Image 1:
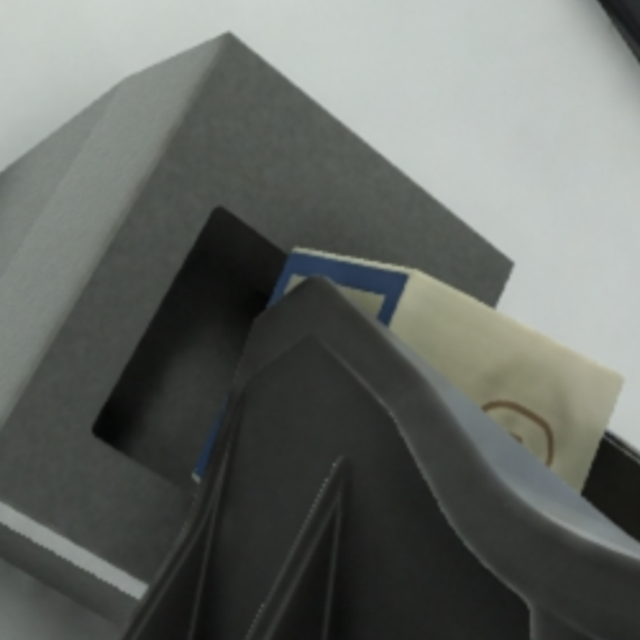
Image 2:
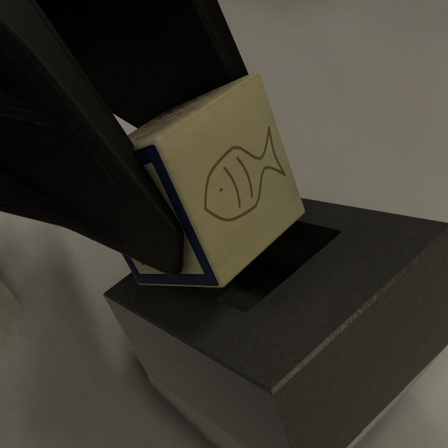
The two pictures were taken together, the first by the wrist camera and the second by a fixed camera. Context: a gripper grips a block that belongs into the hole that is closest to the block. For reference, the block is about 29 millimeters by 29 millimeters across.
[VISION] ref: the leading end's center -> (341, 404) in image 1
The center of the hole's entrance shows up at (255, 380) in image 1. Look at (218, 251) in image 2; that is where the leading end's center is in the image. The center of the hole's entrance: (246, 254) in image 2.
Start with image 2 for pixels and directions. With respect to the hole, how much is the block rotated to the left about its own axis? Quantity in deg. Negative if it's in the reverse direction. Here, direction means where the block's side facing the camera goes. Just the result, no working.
-8.9

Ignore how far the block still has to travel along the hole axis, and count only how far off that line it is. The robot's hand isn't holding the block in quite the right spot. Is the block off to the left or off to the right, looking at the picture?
It's off to the left.

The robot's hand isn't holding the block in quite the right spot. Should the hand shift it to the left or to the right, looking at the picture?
It should shift it to the right.

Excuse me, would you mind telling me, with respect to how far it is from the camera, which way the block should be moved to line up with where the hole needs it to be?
Farther from the camera

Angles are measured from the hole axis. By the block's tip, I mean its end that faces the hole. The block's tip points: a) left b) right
b

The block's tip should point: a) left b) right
a

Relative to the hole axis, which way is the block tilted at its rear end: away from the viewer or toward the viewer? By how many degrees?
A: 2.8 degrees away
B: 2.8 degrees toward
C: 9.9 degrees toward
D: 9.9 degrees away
D

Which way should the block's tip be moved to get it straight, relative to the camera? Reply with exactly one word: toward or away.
away

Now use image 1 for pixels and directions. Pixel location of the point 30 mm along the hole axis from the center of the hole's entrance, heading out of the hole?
(402, 385)

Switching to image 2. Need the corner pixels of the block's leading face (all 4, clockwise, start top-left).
(137, 286), (214, 223), (307, 212), (223, 289)

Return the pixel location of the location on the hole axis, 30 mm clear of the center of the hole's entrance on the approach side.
(209, 132)

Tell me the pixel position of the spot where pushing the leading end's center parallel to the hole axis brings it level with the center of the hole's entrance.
(226, 275)

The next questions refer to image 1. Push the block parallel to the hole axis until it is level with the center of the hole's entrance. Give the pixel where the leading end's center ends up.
(310, 402)

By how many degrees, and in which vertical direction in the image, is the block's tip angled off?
9.1° up

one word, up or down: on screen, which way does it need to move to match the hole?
up

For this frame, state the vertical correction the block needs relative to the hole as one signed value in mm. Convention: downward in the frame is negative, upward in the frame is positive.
+2.4 mm
